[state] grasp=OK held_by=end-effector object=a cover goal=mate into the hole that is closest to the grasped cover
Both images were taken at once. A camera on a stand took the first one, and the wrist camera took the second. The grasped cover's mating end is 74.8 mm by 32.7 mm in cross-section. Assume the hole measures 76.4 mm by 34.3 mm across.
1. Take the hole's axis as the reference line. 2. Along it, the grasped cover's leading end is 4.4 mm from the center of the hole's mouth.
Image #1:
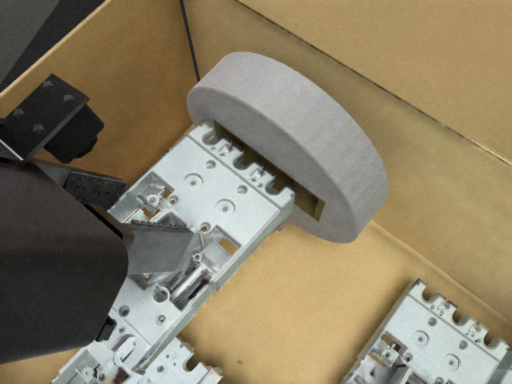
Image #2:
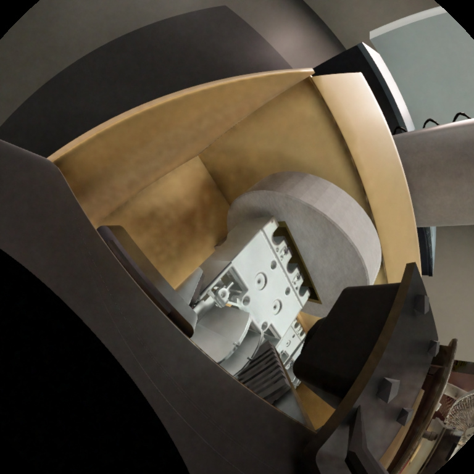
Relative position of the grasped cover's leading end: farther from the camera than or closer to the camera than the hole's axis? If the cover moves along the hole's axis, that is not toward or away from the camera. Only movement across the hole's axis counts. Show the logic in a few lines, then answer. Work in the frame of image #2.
Image #2: leading end at [278, 258], hole at [288, 266]
Image #1: leading end at [248, 166], hole at [267, 171]
Let g be the gap along the axis, d the offset away from image #2's camera, and s the offset to the right in image #2
s ≈ -10.1 mm
In image #2 it looks 0.4 mm out along the axis: 0.86 g + 0.51 d + 0.02 s = 0.4
In image #1 it looks -11.0 mm across the axis (right is positive): 0.81 d + 0.59 s = -11.0
Solving: g = 4.4 mm, d = -6.2 mm
Answer: Closer
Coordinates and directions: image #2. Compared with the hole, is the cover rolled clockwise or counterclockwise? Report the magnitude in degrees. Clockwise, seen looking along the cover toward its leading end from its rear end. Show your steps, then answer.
Across its leading end, its midline runs from [256, 218] to [294, 291]
Matched to the hole, that would run from [256, 218] to [294, 291]
So it's rolled about 0°
Answer: 0 degrees
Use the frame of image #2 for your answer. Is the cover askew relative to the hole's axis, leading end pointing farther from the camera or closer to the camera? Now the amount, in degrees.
Farther, 5 degrees
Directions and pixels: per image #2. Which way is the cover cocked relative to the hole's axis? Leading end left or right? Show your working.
Leading end at [278, 258]
50 mm back along its center line: [240, 307]
If it were straight, that would be at [235, 305]
The difference has a component of 4.4 px right
At about 1.48 px/mm, that's 4.4 / 1.48 = 3.0 mm
Its rear end leans asin(3.0 / 50) = 3° that way, so its leading end points left
Answer: Left
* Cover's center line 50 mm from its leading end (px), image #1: [193, 221]
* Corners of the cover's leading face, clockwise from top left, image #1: [203, 118], [297, 191], [291, 212], [206, 145]
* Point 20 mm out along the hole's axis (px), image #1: [246, 194]
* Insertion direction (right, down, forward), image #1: [0.64, -0.72, 0.26]
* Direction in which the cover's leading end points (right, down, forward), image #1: [0.65, -0.68, 0.35]
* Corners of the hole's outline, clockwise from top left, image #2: [253, 228], [285, 226], [319, 300], [289, 293]
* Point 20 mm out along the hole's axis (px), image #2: [274, 283]
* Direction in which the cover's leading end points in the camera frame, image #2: [0.60, -0.59, 0.54]
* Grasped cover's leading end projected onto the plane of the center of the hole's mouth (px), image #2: [281, 255]
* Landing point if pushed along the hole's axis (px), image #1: [252, 161]
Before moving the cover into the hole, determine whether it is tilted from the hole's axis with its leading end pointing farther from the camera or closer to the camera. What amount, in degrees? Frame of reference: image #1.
Farther, 6 degrees
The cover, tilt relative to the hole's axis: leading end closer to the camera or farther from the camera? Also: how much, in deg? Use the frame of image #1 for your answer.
Farther, 6 degrees
